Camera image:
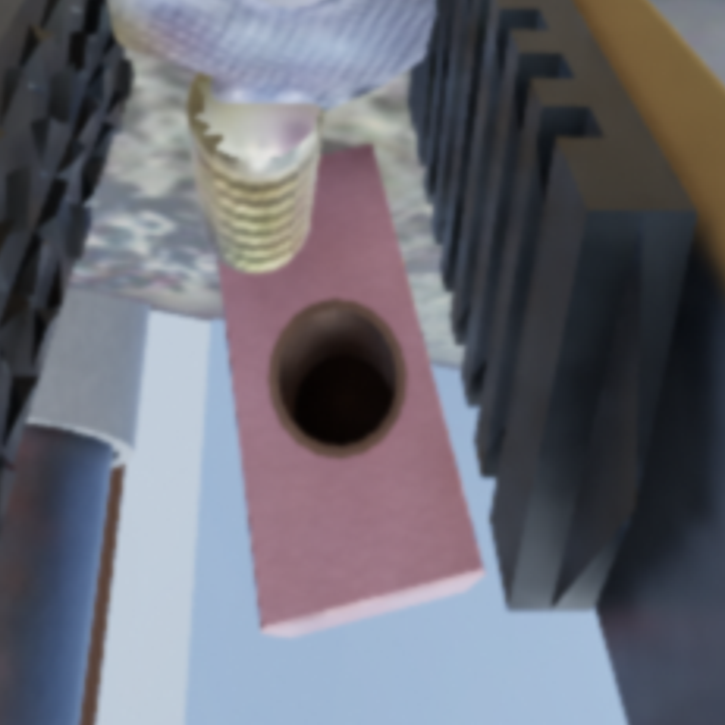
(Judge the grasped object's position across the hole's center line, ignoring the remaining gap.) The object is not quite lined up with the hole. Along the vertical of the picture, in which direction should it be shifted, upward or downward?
Downward

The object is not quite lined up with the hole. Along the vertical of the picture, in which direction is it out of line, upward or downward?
Upward

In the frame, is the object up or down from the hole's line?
It's up from the line in the frame.

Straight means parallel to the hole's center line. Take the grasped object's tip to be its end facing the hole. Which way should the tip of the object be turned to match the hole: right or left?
Right

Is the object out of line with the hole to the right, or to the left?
left

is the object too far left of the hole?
yes

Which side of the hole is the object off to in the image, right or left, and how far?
Left, 7 mm
